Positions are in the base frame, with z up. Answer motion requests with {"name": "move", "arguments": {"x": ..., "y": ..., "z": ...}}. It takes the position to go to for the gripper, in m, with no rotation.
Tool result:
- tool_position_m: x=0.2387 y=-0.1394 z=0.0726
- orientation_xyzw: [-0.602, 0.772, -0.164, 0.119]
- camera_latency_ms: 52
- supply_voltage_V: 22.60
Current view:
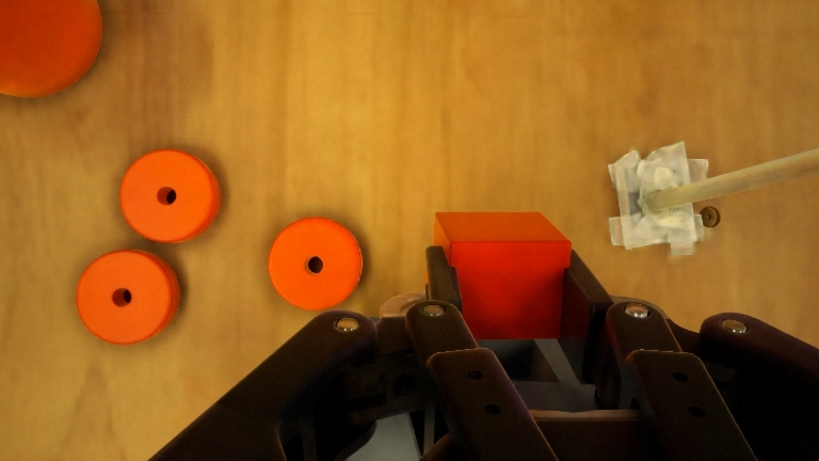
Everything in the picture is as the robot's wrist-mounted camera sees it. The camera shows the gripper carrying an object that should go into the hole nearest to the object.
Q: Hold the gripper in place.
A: {"name": "move", "arguments": {"x": 0.2387, "y": -0.1394, "z": 0.0726}}
